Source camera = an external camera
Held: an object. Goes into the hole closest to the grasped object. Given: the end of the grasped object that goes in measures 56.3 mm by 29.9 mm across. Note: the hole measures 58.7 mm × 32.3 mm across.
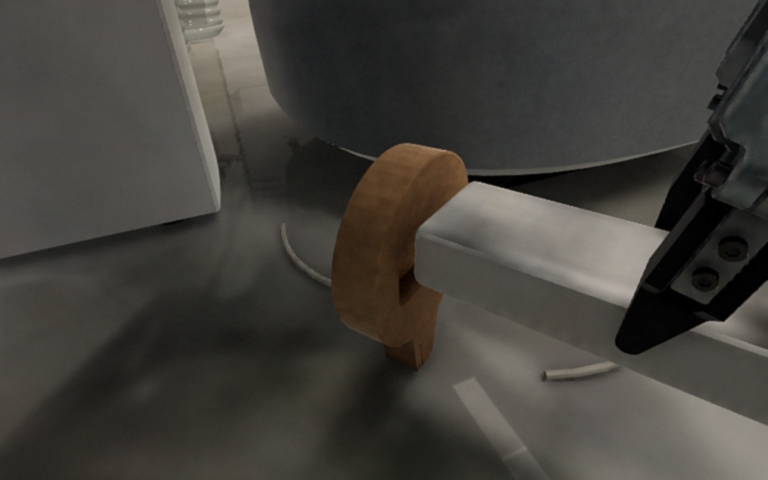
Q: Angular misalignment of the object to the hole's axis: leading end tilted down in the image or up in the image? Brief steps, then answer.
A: Leading end at [441, 227]
50 mm back along its center line: [552, 263]
If it were straight, that would be at [553, 259]
The difference has a component of 3.8 px down in the image
At about 2.47 px/mm, that's 3.8 / 2.47 = 1.5 mm
Its back end leans asin(1.5 / 50) = 2° that way, so its leading end points up in the image
Final answer: Up
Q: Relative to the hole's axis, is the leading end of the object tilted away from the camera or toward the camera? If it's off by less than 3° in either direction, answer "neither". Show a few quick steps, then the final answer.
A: If it were straight, the object would be seen about 69° from end-on
It's seen about 69° from end-on
Its back end leans 69 - 69 = 0°
Final answer: neither
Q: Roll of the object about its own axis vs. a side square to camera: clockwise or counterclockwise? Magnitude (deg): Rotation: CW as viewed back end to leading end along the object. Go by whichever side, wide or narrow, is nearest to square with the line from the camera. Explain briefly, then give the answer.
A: Across its leading end, its midline runs from [440, 251] to [443, 201]
Square to the camera, that would run from [432, 255] to [451, 199]
So it's rolled about 34° counterclockwise
Final answer: Counterclockwise, 34°
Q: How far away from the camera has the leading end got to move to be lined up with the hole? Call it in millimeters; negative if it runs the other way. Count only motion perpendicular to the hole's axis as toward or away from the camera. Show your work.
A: Leading end at [441, 227], hole at [429, 251]
Gap along the axis ≈ 7.5 mm
Pushed straight in, it lands at [427, 223]
Its miss has a component of 10.1 px toward the camera
Scale that way ≈ 0.78 px/mm
Offset = 10.1 / 0.78 = 12.9 mm
Final answer: 12.9
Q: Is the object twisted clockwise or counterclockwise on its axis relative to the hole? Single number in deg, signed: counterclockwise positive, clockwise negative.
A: -1
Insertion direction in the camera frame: [-0.84, -0.28, 0.46]
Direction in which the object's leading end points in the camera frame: [-0.83, -0.30, 0.47]
